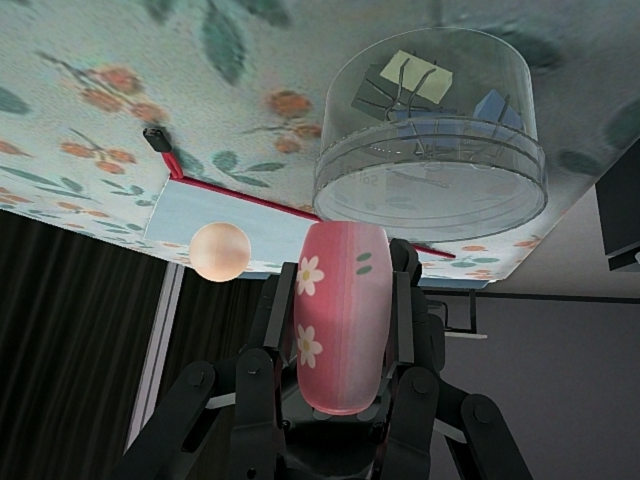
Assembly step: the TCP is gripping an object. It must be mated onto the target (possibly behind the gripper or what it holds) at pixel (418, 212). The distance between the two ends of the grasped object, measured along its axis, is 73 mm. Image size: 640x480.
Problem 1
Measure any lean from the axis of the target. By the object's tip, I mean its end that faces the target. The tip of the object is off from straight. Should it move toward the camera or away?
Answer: away
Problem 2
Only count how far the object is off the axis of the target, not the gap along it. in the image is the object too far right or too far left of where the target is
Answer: too far left
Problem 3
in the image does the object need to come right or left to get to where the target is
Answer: right
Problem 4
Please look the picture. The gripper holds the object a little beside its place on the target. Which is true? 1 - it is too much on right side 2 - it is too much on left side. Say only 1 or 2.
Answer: 2
